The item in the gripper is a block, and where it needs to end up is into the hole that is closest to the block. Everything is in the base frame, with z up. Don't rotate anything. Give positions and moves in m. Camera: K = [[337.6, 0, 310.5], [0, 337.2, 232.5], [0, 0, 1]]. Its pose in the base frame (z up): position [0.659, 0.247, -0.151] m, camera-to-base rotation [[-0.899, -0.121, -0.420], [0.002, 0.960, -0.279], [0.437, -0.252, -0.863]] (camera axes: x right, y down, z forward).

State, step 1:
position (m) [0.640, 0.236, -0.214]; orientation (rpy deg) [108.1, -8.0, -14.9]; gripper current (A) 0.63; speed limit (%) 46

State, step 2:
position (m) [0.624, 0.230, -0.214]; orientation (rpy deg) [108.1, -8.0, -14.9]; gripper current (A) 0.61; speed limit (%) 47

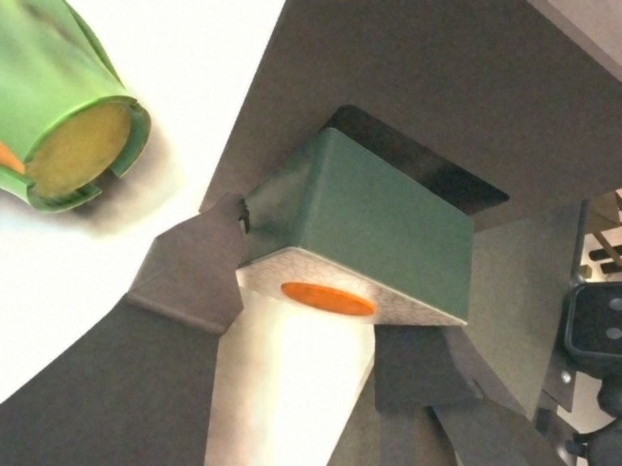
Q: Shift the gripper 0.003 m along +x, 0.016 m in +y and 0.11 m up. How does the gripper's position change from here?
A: [0.003, 0.016, 0.110]
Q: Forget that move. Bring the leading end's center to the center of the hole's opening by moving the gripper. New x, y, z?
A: [0.619, 0.228, -0.212]
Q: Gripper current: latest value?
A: 0.61 A
